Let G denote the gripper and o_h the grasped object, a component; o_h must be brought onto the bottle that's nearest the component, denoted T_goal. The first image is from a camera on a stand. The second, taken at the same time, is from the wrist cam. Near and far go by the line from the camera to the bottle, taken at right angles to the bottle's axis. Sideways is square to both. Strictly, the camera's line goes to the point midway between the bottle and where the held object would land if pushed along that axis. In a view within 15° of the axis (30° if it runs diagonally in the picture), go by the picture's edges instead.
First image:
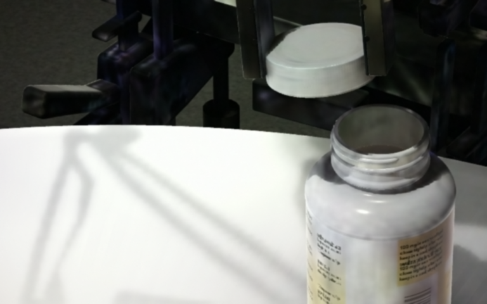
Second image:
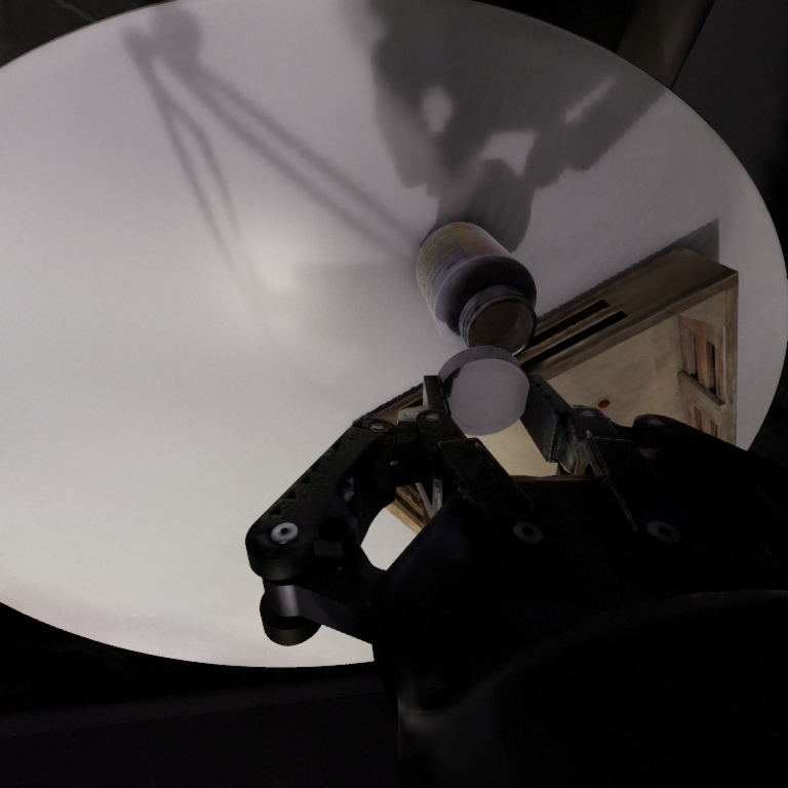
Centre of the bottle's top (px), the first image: (380, 129)
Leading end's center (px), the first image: (322, 73)
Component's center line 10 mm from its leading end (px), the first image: (319, 47)
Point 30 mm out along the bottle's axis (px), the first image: (381, 59)
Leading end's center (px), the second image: (478, 386)
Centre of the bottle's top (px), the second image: (502, 331)
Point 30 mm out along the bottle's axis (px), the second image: (526, 365)
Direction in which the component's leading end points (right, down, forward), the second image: [-0.01, -0.53, 0.85]
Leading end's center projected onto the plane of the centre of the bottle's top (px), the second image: (462, 352)
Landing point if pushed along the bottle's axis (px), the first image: (323, 140)
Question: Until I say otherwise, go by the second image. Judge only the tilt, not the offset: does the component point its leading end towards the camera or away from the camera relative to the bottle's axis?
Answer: Away
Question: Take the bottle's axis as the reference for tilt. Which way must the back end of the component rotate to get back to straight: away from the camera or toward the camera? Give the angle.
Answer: Away from the camera, 9°
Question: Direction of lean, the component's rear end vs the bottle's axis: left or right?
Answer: Left
